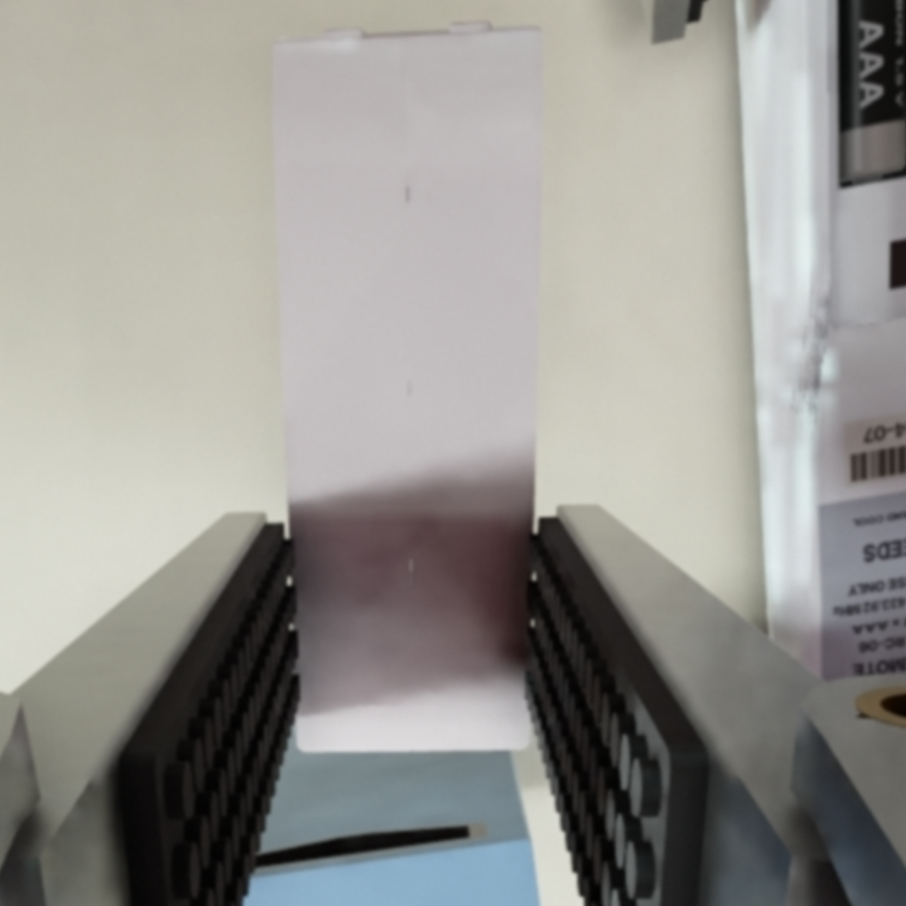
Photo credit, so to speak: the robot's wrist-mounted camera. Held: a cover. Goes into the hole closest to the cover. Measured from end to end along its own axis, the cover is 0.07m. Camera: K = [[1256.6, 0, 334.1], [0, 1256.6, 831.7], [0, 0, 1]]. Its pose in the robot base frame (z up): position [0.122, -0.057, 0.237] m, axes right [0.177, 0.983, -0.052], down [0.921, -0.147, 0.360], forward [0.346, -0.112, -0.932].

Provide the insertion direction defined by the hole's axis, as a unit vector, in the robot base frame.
[1.00, 0.00, 0.00]
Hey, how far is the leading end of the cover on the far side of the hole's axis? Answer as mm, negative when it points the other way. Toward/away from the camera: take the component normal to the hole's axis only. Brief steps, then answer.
Leading end at x=412, y=749, hole at x=351, y=844
Gap along the axis ≈ 12.4 mm
Pushed straight in, it lands at x=429, y=852
Its miss has a component of 20.9 px toward the camera
Scale that way ≈ 3.15 px/mm
Offset = 20.9 / 3.15 = 6.6 mm
Answer: -6.6
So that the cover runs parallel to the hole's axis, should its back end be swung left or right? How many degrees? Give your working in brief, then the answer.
Leading end at x=412, y=749
50 mm back along its center line: x=408, y=254
If it were straight, that would be at x=331, y=259
The difference has a component of 78.4 px right
At about 10.3 px/mm, that's 78.4 / 10.3 = 7.6 mm
Its back end leans asin(7.6 / 50) = 9° that way, so its leading end points left
Answer: Left, 9°
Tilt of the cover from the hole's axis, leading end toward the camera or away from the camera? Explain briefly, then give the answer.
If it were straight, the cover would be seen about 73° from end-on
It's seen about 77° from end-on
Its back end leans 77 - 73 = 4° away from the camera, so its leading end points toward the camera
Answer: Toward
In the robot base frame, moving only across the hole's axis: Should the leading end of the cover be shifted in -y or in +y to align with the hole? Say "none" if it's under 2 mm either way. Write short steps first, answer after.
Move right ≈ -8.8 mm, along [0.00, 1.00, -0.08]
Move away from the camera ≈ 6.6 mm, along [0.00, -0.08, -1.00]
y: -8.8 × 1.0 + 6.6 × -0.08 = -9.3 mm
Answer: -y
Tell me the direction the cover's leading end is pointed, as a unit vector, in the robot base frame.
[0.99, -0.15, 0.07]
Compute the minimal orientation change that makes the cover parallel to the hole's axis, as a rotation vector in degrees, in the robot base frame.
[0, 4, 8]
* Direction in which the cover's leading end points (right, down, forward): [0.03, 0.96, 0.29]
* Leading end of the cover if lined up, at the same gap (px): x=333, y=746
